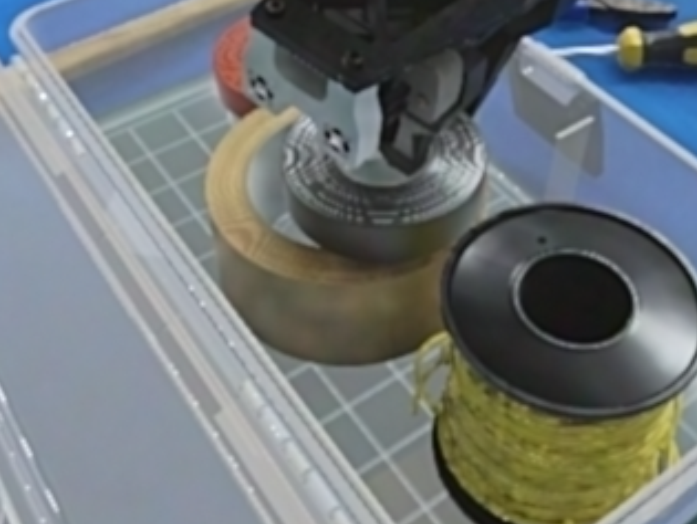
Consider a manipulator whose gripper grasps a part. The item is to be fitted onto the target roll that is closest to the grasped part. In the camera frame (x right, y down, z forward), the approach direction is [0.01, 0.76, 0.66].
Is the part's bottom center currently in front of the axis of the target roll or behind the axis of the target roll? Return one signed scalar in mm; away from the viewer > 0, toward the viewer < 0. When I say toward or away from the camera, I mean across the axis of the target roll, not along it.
-9.3
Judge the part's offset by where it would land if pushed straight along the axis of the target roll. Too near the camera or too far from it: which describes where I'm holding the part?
Too near the camera.
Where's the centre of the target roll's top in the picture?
(347, 174)
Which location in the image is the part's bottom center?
(384, 187)
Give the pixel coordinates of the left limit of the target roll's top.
(204, 176)
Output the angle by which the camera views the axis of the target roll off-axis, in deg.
45
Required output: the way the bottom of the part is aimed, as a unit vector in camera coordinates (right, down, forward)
[0.02, 0.75, 0.66]
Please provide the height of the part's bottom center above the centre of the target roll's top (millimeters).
1.7
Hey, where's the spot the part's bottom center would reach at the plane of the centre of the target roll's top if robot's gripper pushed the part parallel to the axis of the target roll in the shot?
(384, 190)
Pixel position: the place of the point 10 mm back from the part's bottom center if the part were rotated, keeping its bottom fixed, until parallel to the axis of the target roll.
(384, 168)
